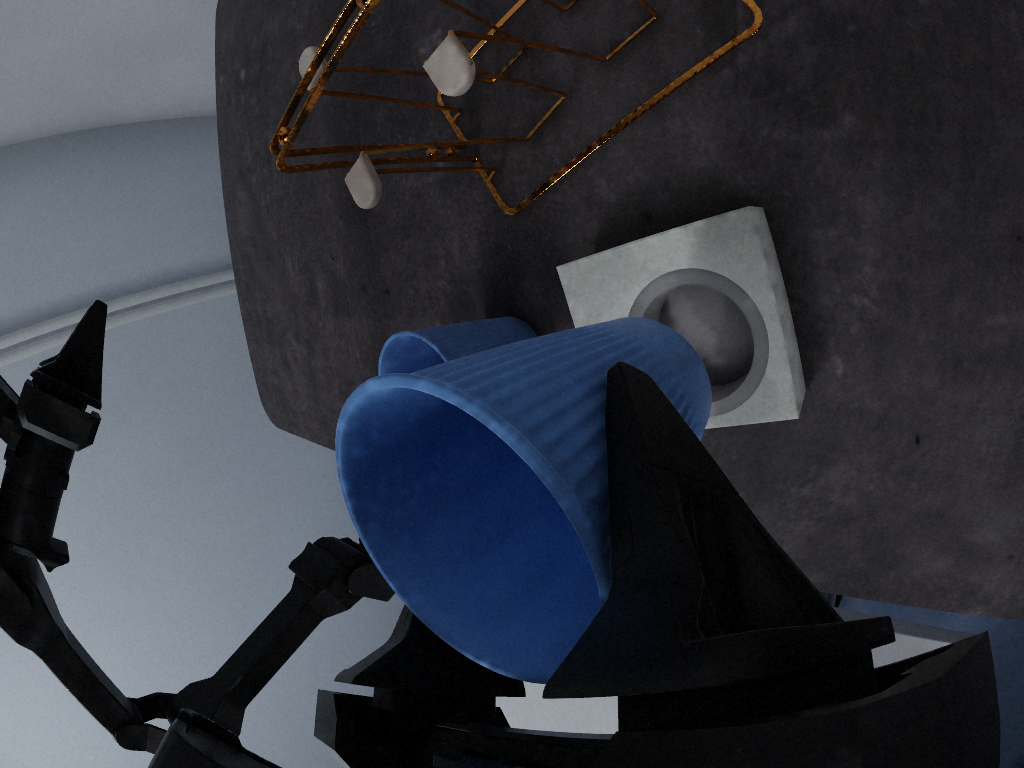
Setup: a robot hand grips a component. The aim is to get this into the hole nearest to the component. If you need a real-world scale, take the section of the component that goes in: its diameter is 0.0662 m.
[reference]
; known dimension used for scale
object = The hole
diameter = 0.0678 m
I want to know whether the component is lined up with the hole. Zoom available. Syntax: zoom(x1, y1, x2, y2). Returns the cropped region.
zoom(280, 160, 750, 630)
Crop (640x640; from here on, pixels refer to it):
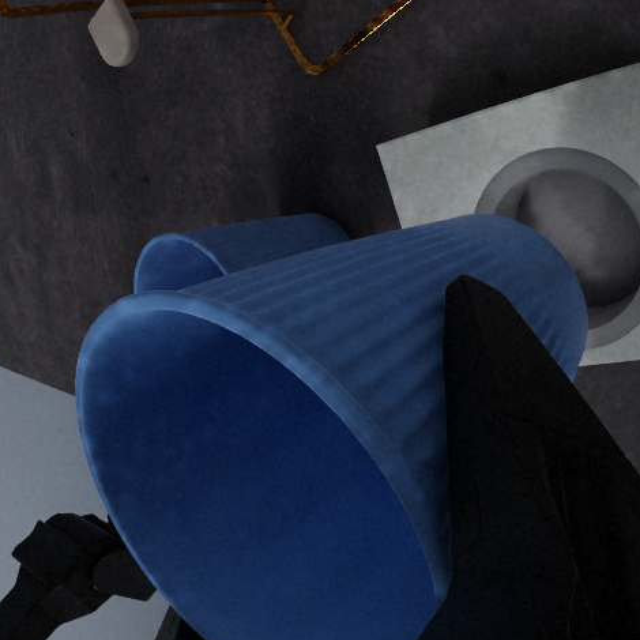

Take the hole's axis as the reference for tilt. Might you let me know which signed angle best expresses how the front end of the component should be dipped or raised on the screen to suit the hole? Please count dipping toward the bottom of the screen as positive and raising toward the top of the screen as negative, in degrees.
+2°

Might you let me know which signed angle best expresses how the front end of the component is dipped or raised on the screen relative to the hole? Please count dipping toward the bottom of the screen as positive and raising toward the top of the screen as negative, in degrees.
-2°
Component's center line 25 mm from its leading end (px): (453, 345)
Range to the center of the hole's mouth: 27.3 cm
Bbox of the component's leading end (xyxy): [404, 213, 588, 403]
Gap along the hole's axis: 87.1 mm
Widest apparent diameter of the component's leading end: 201 px
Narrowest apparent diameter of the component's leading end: 172 px

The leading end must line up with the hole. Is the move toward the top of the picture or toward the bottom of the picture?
Down

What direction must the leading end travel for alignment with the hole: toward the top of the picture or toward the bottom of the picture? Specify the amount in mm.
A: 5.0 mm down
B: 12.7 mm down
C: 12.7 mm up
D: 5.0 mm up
A
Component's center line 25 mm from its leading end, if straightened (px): (453, 343)
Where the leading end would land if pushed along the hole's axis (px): (575, 242)
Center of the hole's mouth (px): (564, 252)
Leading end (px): (491, 312)
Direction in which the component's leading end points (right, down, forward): [0.60, -0.33, 0.72]
